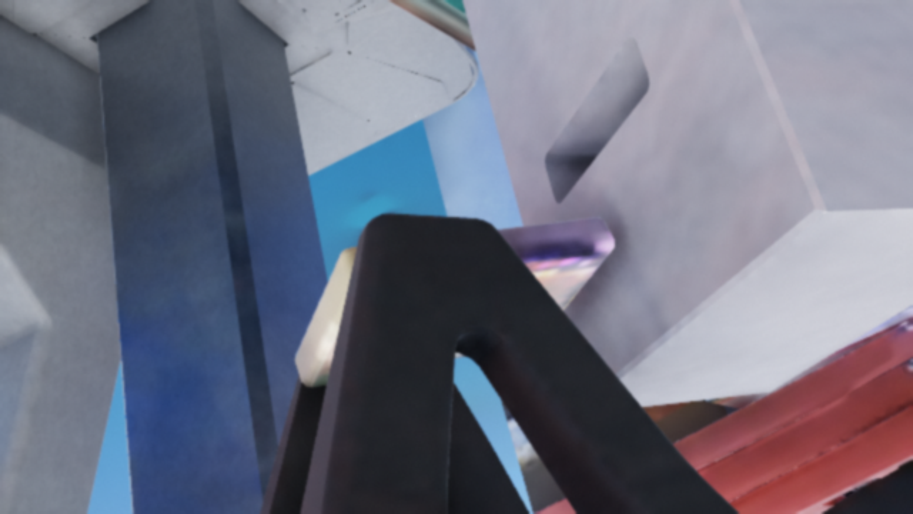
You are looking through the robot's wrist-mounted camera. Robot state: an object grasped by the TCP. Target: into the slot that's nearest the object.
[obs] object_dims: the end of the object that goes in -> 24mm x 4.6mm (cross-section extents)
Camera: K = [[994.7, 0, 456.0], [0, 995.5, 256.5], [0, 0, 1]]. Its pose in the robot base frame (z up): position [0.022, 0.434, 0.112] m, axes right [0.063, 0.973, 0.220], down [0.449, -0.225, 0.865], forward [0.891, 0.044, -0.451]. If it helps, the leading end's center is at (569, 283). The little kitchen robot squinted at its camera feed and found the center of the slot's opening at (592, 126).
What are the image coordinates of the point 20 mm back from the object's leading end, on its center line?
(427, 306)
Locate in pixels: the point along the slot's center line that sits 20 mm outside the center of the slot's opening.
(443, 125)
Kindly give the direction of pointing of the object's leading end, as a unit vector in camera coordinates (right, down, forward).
[0.87, -0.12, 0.47]
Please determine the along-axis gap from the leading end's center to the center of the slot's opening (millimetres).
3.5
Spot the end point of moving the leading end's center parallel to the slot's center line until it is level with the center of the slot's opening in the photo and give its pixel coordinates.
(593, 281)
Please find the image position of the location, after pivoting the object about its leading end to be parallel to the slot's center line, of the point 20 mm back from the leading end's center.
(419, 292)
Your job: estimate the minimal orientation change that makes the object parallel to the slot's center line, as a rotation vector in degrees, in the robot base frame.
[7, -3, 3]
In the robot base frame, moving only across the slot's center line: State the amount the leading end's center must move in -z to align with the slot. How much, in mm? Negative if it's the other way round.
16.4
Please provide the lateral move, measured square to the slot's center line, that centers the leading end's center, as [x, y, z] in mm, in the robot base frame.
[-10.0, 3.9, -16.4]
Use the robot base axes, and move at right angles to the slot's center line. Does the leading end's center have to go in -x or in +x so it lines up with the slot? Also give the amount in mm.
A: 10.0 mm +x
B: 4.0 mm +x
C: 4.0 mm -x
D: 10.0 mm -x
D
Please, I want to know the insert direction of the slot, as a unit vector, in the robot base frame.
[0.37, 0.93, 0.00]
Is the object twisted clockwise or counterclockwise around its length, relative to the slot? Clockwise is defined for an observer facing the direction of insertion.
Counterclockwise
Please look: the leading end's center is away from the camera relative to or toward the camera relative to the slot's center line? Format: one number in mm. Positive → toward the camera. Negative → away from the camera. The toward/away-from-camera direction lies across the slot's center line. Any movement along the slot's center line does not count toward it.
-0.3
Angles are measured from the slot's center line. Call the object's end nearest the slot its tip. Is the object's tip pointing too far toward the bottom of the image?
No
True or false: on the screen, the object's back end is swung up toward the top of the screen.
False
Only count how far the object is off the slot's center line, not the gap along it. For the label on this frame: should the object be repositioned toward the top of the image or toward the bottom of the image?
Top
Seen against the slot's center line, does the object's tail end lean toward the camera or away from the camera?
Toward
